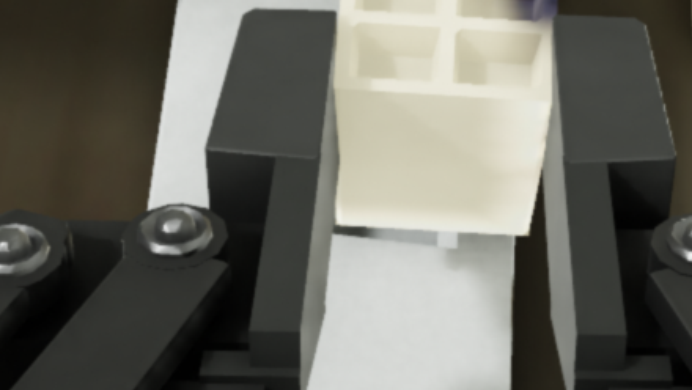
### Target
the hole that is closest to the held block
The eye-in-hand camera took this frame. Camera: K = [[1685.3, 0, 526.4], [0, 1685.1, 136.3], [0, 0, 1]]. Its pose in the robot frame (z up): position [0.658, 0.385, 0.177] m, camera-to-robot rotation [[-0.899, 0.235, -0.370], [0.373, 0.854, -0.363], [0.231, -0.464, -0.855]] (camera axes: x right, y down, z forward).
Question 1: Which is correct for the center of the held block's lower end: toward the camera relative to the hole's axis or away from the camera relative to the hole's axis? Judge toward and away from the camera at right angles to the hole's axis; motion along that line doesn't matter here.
Toward
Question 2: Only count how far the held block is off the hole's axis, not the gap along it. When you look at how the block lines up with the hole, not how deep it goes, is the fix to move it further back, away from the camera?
Yes
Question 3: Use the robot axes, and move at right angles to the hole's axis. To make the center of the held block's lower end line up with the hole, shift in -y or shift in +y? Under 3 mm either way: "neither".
-y
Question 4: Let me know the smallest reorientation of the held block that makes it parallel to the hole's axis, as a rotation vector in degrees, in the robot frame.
[-4, -7, 0]
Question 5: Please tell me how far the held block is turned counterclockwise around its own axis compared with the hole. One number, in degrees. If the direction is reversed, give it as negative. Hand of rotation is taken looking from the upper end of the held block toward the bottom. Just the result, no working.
0.1
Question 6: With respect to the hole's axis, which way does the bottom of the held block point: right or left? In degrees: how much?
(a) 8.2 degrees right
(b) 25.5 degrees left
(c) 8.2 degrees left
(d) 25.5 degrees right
a
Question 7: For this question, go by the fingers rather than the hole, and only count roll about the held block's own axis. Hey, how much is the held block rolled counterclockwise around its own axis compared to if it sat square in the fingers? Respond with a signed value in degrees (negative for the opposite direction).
-0.6
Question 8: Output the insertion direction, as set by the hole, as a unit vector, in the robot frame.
[0.00, 0.00, -1.00]
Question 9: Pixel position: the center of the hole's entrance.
(371, 173)
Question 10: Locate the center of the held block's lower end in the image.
(436, 164)
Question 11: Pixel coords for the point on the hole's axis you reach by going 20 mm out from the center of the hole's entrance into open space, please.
(405, 75)
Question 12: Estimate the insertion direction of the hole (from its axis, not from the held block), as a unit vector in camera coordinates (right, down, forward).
[-0.23, 0.46, 0.86]
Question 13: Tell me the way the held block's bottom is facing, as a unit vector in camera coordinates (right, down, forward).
[-0.09, 0.49, 0.87]
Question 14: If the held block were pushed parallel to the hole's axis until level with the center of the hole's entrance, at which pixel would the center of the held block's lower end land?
(410, 226)
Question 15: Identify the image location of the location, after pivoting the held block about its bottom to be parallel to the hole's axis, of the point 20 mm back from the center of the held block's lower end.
(481, 54)
